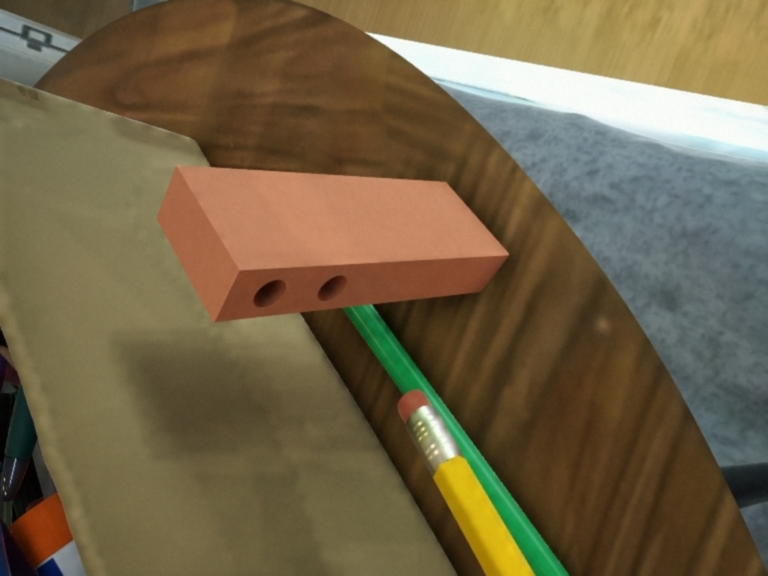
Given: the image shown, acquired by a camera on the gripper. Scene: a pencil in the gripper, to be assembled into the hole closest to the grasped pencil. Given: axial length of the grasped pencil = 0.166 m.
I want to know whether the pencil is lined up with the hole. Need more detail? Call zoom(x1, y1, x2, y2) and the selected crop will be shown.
zoom(220, 240, 530, 550)
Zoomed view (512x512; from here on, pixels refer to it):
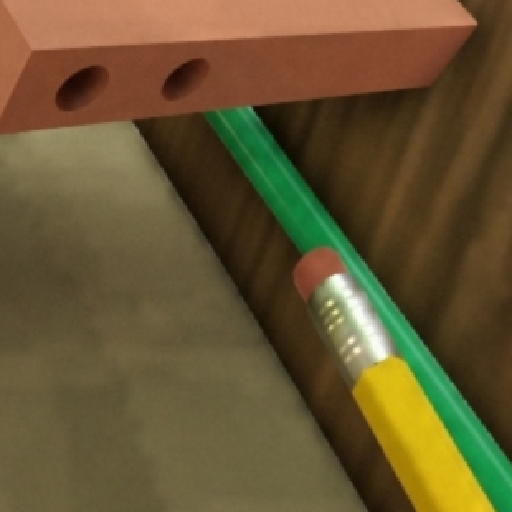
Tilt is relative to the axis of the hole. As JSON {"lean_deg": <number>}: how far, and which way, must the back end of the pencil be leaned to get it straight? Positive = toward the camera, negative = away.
{"lean_deg": -14.9}
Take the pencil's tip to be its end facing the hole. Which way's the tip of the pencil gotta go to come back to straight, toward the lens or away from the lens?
Toward
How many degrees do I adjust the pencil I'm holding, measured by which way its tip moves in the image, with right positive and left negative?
-3.6°
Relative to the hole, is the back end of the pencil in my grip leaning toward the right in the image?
No
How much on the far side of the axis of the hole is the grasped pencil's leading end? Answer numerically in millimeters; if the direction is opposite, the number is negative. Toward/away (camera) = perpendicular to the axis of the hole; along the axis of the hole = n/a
-0.1
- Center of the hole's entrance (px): (185, 79)
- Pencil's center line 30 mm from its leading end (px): (427, 461)
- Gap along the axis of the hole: 32.9 mm
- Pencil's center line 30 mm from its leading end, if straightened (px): (453, 468)
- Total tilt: 15.4°
